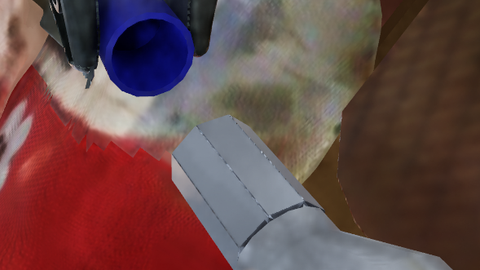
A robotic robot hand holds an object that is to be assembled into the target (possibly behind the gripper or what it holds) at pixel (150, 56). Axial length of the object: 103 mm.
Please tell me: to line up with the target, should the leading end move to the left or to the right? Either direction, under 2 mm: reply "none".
none

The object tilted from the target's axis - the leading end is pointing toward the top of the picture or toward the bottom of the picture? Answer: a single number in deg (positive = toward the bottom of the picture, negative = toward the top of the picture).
-8.2

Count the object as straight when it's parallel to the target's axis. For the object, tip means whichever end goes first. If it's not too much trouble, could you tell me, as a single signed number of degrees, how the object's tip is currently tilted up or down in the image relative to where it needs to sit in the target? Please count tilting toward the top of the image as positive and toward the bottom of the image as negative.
+8.2°

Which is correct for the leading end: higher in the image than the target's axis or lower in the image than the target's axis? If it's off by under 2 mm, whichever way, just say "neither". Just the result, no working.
neither

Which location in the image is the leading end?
[210, 152]

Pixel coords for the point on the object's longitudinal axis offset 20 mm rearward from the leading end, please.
[289, 252]

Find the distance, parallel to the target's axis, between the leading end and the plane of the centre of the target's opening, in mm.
34.2 mm

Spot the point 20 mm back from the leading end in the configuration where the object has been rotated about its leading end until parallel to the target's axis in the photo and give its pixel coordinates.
[267, 243]

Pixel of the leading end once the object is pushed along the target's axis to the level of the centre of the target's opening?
[150, 57]
